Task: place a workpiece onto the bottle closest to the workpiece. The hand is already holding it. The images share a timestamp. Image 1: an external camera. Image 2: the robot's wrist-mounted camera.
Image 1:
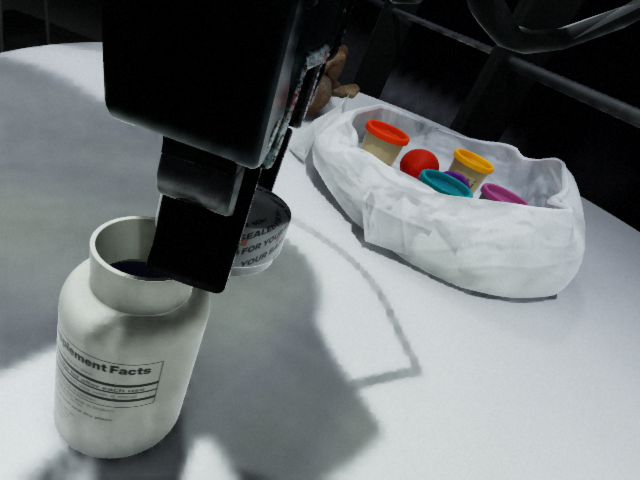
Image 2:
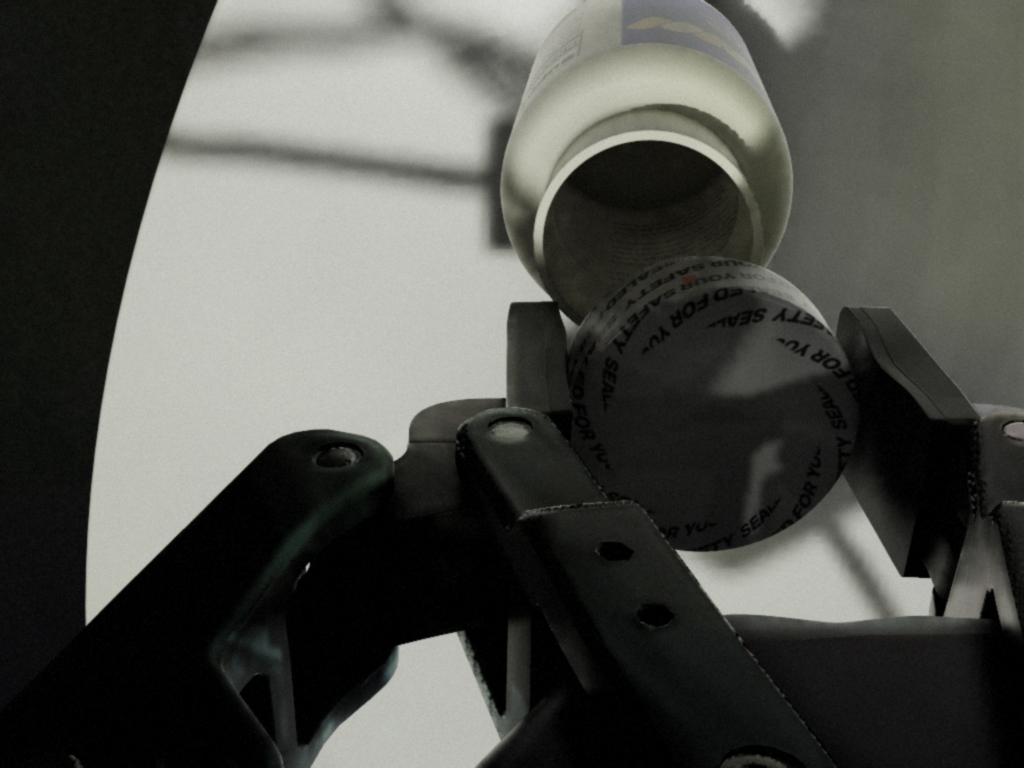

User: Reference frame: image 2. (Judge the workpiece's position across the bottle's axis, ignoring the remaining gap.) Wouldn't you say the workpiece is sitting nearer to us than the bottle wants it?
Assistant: No
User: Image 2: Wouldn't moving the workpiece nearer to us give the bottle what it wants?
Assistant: Yes
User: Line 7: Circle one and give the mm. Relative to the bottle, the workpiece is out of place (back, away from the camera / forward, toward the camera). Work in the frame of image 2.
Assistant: Back, away from the camera, 20 mm
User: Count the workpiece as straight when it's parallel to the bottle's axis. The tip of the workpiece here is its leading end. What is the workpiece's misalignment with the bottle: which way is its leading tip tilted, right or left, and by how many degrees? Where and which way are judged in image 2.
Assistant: Left, 6 degrees
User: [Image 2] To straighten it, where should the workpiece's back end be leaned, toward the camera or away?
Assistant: It should be leaned away from the camera.
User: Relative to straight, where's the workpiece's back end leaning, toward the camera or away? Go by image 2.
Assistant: It's leaning toward the camera.
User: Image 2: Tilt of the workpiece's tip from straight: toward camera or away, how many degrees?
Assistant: Away, 2°
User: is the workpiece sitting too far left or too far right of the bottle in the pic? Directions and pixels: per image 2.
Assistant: too far right
